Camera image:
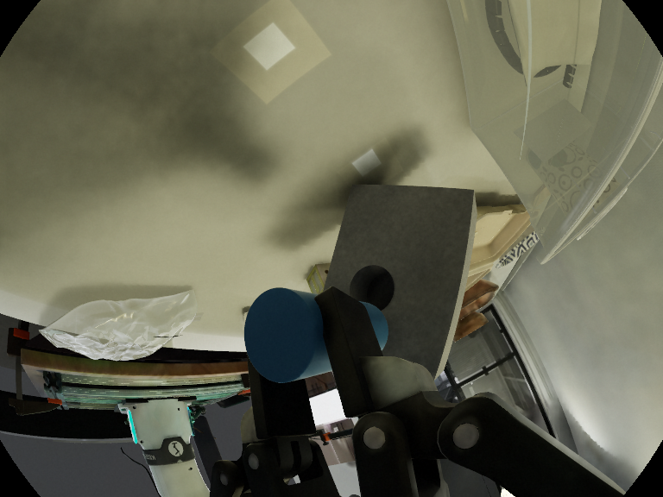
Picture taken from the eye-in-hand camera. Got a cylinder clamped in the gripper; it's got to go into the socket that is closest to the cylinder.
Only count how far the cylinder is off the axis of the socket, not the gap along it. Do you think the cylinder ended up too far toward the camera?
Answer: Yes
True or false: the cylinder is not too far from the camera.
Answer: True
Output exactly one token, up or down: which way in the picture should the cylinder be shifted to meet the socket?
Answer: up
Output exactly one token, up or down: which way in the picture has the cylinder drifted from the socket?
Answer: down
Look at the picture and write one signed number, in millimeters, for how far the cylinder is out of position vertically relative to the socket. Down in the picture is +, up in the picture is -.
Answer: +23.6 mm
